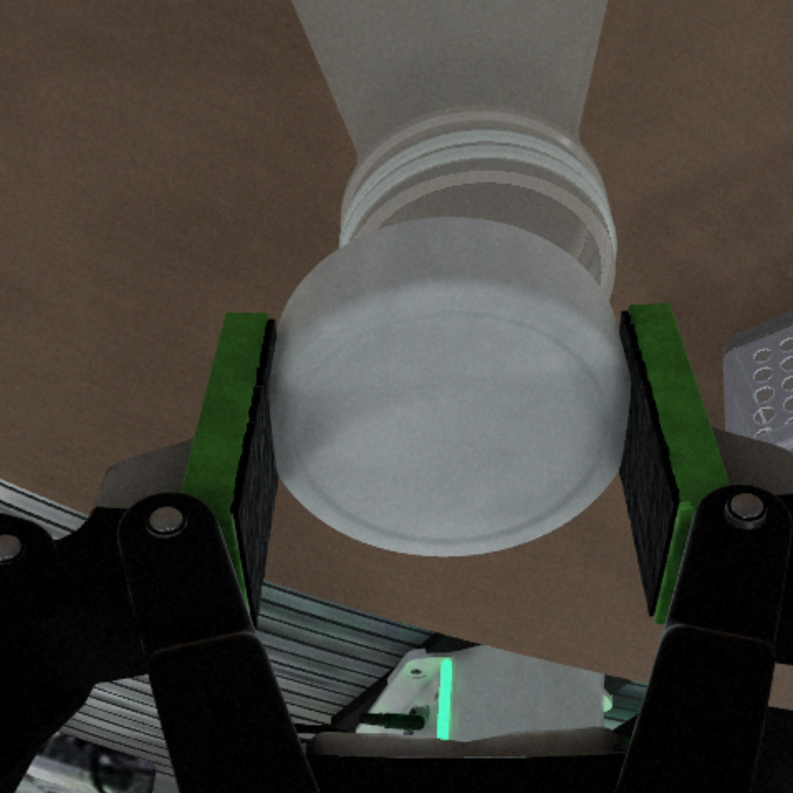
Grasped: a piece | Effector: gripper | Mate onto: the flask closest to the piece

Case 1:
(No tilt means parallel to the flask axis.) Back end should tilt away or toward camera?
away

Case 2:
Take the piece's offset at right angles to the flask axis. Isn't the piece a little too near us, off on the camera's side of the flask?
No

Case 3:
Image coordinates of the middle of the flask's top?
[482, 283]

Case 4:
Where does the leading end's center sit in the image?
[447, 360]

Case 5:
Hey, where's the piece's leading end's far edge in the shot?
[456, 482]

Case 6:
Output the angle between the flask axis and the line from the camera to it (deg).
41°

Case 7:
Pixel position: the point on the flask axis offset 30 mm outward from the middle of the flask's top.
[493, 416]

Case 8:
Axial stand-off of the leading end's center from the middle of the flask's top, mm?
14 mm

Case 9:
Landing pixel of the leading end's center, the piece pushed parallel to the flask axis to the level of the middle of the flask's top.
[444, 300]
